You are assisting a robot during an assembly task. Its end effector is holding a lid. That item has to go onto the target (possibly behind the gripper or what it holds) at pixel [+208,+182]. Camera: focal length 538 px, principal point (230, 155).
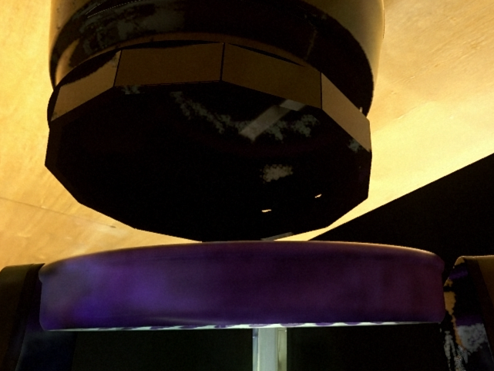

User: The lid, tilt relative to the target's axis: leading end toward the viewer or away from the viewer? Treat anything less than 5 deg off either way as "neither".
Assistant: Toward

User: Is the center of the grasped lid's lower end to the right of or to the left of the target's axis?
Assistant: Right

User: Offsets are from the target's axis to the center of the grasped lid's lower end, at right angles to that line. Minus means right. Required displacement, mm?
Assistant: 7 mm

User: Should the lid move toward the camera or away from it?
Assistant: toward

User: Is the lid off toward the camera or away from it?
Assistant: away

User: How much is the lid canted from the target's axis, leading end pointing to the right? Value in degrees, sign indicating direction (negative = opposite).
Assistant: -5

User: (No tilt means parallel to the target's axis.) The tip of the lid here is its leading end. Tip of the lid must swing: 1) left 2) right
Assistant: 2

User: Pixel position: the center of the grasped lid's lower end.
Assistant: (240, 271)

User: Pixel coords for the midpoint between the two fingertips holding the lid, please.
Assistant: (246, 244)

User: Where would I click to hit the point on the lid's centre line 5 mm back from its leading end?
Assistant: (241, 300)

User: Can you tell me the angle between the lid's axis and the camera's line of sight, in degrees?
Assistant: 84 deg

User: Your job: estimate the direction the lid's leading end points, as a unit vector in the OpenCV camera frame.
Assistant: [-0.02, -0.95, 0.31]

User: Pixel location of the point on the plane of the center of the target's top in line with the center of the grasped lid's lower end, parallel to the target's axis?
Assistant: (245, 190)

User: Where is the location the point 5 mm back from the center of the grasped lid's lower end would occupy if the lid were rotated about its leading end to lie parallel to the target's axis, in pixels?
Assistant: (239, 299)
